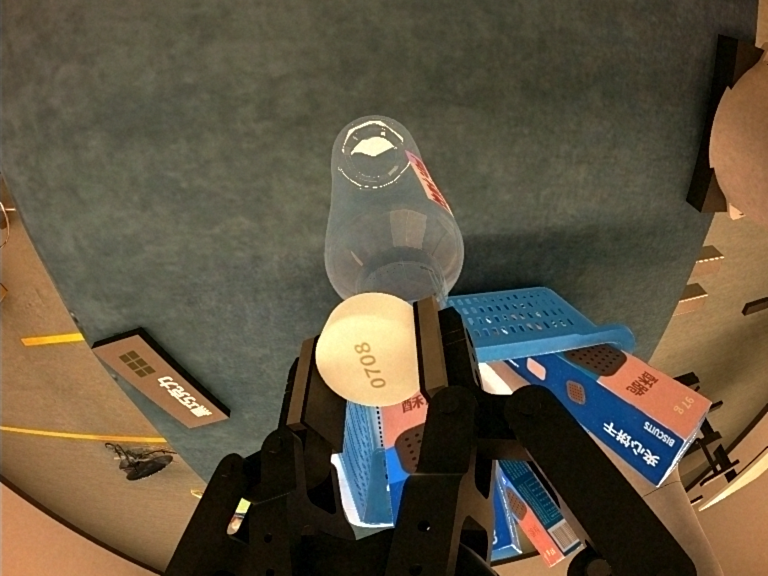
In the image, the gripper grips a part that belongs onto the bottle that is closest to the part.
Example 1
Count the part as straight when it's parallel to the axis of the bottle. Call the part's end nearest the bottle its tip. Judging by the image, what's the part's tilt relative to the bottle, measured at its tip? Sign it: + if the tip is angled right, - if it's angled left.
10°

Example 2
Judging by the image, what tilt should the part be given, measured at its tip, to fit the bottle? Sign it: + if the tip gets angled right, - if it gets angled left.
-10°

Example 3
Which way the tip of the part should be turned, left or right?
It should be turned to the left.

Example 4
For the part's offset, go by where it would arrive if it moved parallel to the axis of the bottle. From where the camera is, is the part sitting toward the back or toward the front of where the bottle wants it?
back

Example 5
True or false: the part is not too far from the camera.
False

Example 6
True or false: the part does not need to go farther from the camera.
True

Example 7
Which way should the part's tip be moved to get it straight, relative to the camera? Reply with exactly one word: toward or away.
toward

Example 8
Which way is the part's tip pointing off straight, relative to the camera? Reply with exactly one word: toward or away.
away

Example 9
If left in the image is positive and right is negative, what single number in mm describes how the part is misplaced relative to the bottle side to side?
+11.1 mm

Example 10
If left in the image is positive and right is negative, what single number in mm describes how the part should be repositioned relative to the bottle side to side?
-11.1 mm
